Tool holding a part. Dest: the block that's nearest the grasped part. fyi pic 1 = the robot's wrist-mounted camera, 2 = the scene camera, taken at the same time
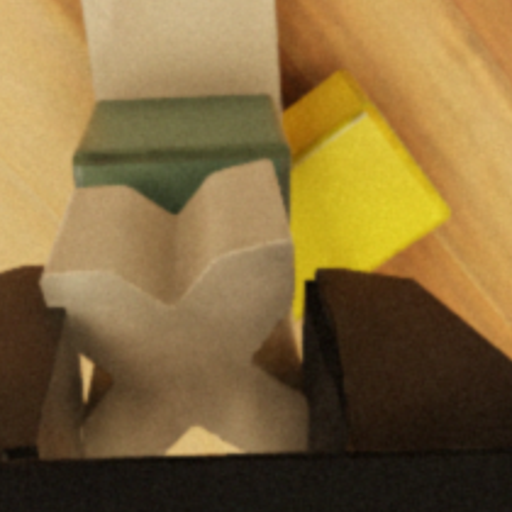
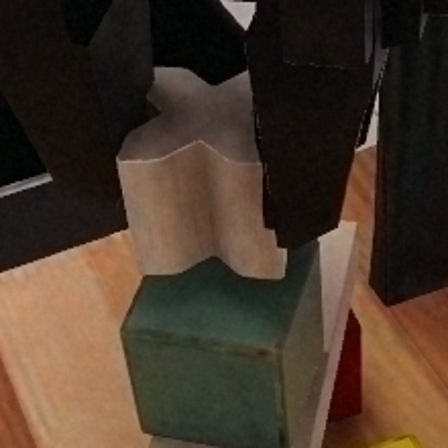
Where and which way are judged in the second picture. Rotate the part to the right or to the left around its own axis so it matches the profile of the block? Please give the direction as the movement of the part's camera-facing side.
Left
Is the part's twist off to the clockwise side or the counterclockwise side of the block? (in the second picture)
counterclockwise
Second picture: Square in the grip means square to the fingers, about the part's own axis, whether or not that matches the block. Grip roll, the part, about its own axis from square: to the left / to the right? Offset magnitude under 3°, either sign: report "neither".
Right
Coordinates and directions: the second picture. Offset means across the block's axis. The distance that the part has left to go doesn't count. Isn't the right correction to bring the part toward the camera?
Yes
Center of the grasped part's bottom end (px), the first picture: [185, 265]
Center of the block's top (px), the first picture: [185, 255]
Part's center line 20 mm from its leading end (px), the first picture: [184, 347]
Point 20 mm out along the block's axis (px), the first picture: [185, 326]
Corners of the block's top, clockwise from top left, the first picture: [69, 154], [292, 145], [290, 346], [89, 353]
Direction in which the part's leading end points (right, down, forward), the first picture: [0.01, -0.42, 0.91]
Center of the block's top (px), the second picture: [220, 281]
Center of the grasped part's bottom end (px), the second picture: [221, 228]
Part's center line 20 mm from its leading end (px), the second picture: [210, 134]
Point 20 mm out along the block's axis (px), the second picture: [210, 194]
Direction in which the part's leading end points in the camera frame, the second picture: [0.13, 0.67, 0.73]
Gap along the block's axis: 9.8 mm
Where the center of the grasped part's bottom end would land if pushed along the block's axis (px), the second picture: [226, 269]
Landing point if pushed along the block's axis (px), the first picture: [185, 234]
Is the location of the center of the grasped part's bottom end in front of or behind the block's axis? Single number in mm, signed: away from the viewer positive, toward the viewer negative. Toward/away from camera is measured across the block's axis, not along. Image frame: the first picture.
-3.0
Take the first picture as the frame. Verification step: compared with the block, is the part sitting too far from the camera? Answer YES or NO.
NO
